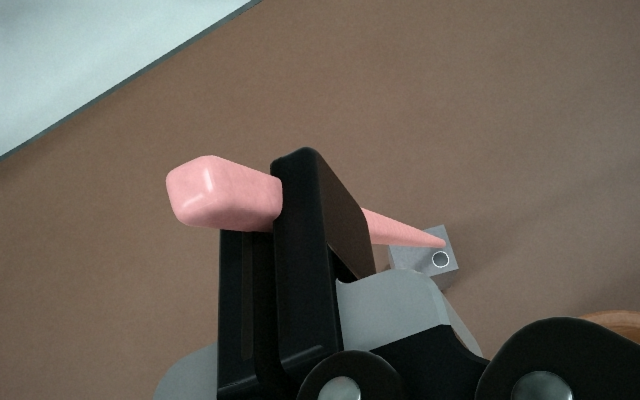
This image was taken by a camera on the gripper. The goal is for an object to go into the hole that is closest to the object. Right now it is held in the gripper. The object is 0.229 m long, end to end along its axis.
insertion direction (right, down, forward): [0.14, 0.31, 0.94]
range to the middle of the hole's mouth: 28.7 cm
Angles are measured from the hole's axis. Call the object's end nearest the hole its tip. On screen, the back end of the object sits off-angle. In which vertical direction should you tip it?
Up
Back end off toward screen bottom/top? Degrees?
Toward screen bottom, 11°
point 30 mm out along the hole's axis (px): (444, 245)
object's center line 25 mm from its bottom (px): (435, 242)
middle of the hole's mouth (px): (440, 259)
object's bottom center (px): (442, 243)
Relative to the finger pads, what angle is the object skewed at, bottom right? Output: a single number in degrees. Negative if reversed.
-1
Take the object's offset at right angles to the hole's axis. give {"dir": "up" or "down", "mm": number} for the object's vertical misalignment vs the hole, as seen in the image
{"dir": "up", "mm": 7}
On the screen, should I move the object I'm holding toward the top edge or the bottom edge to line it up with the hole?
bottom
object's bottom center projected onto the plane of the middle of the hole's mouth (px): (441, 245)
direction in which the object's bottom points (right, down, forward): [0.33, 0.10, 0.94]
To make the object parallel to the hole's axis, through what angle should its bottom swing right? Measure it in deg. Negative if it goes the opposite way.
-11
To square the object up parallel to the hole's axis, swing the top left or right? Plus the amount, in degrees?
11 degrees right
